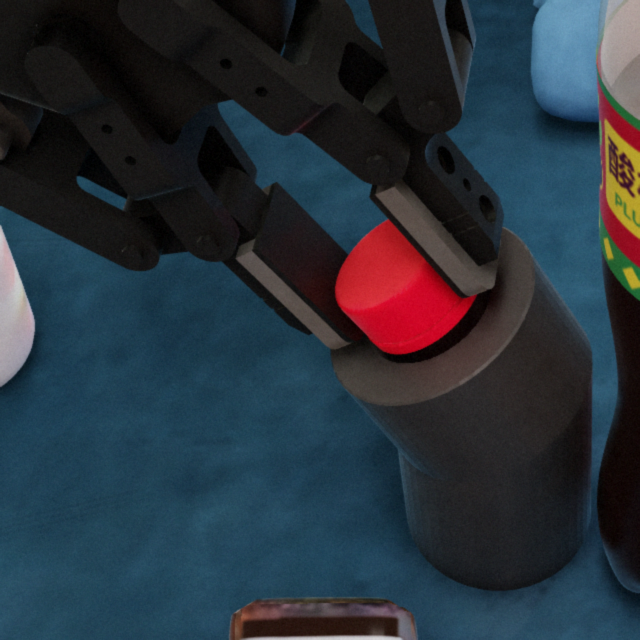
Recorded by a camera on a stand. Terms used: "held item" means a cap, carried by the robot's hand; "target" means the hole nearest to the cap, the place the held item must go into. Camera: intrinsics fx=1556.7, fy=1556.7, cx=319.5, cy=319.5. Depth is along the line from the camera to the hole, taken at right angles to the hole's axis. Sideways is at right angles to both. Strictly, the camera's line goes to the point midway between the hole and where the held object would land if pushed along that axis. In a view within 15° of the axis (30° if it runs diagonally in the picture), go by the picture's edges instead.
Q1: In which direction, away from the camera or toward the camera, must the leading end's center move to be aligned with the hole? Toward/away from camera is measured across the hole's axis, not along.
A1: away

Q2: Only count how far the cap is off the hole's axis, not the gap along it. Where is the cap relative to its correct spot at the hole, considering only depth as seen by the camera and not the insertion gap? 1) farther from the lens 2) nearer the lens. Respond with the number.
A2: 2

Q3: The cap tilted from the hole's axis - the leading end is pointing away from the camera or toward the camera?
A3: toward

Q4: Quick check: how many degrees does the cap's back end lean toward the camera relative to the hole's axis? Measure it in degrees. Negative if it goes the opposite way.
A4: -6

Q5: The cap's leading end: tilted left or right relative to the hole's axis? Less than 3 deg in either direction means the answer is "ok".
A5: right

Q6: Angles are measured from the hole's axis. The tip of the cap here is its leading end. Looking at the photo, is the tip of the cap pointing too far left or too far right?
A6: It's pointing too far right.

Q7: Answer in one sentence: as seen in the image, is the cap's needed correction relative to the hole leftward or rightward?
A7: Its needed correction is leftward.
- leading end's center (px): (426, 301)
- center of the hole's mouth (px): (428, 308)
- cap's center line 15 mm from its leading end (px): (389, 262)
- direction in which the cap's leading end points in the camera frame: [0.61, 0.60, 0.52]
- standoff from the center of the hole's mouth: 3 mm
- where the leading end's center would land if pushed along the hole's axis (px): (433, 310)
